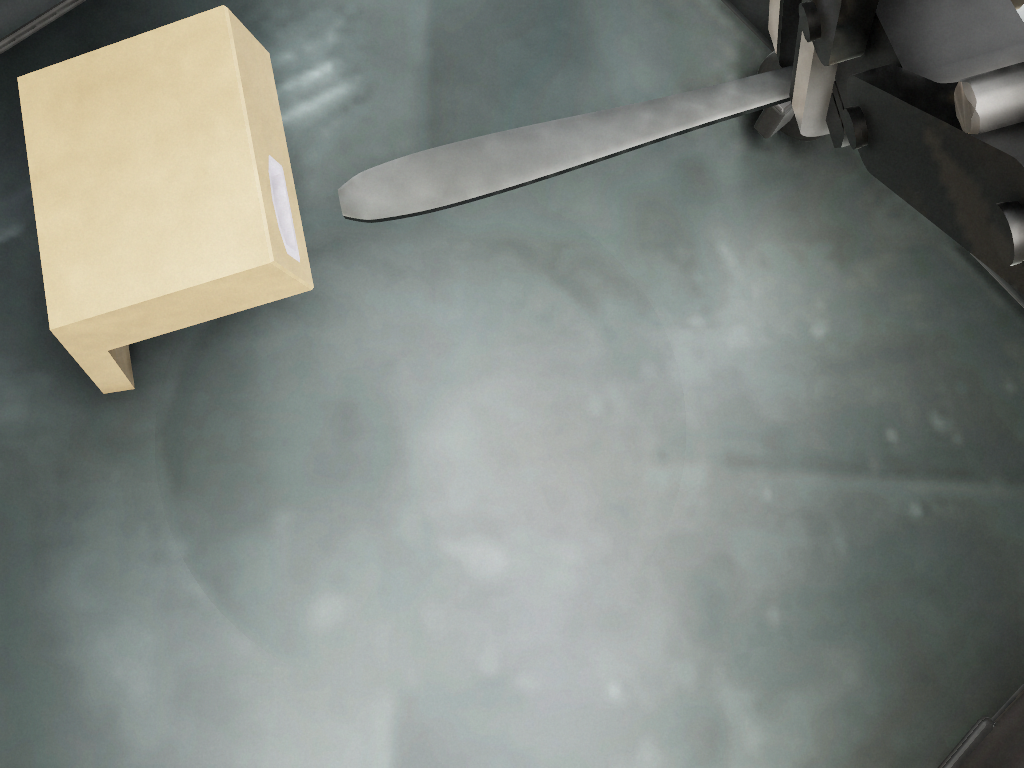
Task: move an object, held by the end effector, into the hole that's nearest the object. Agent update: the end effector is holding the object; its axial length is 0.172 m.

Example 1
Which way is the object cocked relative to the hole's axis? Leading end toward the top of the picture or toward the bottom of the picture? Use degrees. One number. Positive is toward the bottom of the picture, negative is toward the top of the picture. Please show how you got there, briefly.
Leading end at x=341, y=203
50 mm back along its center line: x=622, y=129
If it were straight, that would be at x=620, y=116
The difference has a component of 12.5 px toward the bottom of the picture
At about 6.09 px/mm, that's 12.5 / 6.09 = 2.1 mm
Its rear end leans asin(2.1 / 50) = 2° that way, so its leading end points toward the top of the picture
Final answer: -2
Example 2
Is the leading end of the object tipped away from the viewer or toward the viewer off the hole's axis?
toward
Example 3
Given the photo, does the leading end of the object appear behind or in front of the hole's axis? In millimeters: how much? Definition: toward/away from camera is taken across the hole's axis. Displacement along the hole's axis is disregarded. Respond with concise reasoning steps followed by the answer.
Leading end at x=341, y=203, hole at x=282, y=206
Gap along the axis ≈ 9.1 mm
Pushed straight in, it lands at x=293, y=218
Its miss has a component of 6.6 px away from the viewer
Scale that way ≈ 1.83 px/mm
Offset = 6.6 / 1.83 = 3.6 mm
Final answer: behind, 3.6 mm
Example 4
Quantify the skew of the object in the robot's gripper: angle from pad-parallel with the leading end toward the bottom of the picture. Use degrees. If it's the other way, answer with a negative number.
0
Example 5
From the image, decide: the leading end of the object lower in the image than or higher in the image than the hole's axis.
lower
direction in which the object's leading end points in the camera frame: [-0.97, 0.24, 0.09]
